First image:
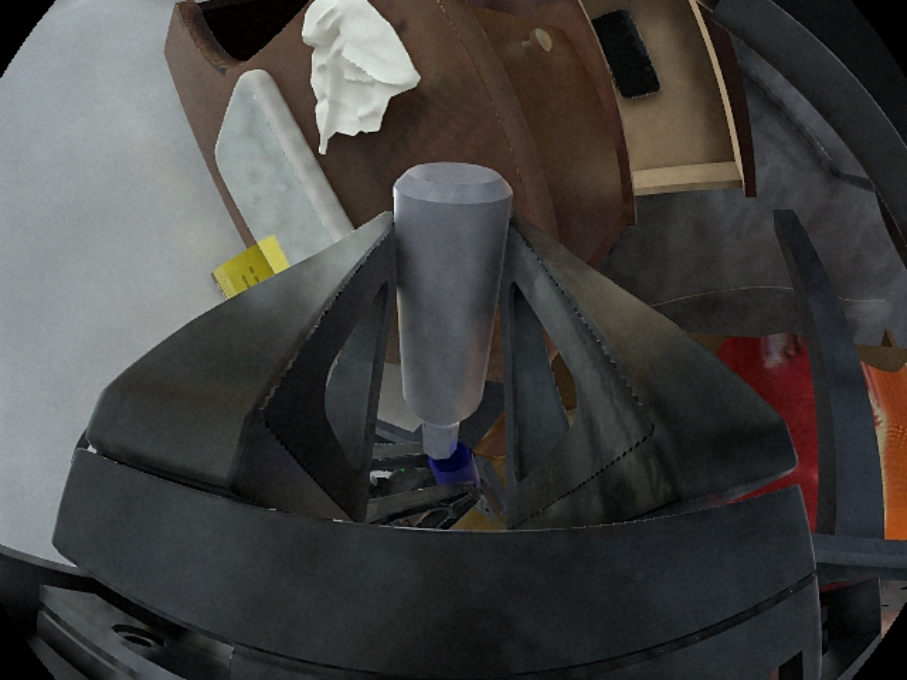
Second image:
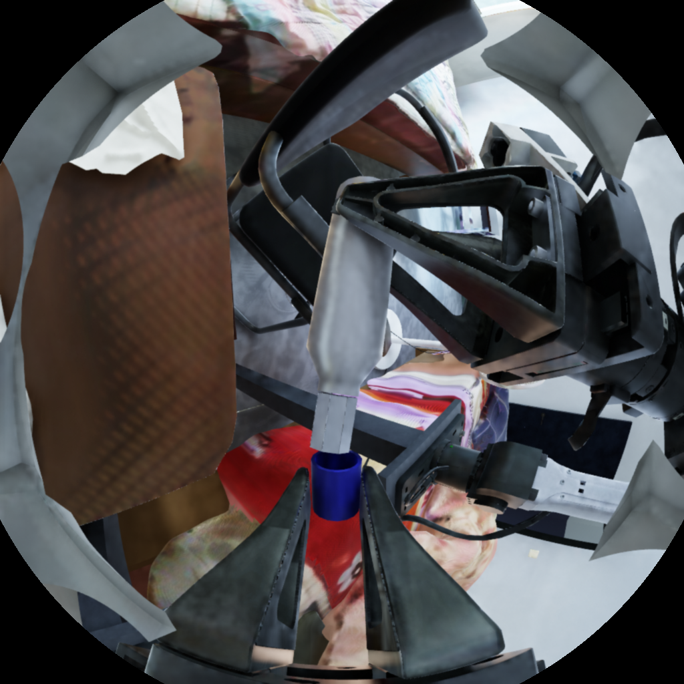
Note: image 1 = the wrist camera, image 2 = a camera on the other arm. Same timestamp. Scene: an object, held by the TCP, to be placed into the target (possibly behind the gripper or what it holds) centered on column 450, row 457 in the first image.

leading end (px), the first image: [439, 445]
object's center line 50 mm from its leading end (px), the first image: [443, 353]
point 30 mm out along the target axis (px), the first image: [432, 406]
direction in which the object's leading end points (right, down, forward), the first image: [-0.05, 0.76, 0.65]
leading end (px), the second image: [329, 448]
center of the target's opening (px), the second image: [336, 459]
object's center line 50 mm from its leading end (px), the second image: [351, 304]
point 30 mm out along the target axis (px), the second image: [337, 376]
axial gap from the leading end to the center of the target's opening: 5.8 mm
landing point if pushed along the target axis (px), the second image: [329, 463]
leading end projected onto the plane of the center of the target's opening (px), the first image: [442, 453]

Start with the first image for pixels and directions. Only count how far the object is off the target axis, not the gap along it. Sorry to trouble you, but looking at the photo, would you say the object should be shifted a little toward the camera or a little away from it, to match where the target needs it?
toward

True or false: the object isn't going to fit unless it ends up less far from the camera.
True

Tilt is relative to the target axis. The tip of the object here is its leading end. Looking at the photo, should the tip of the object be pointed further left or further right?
It should be pointed further right.

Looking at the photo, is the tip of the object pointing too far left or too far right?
It's pointing too far left.

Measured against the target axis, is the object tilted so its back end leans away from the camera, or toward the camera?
toward

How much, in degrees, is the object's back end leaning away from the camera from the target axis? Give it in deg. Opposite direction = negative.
-10
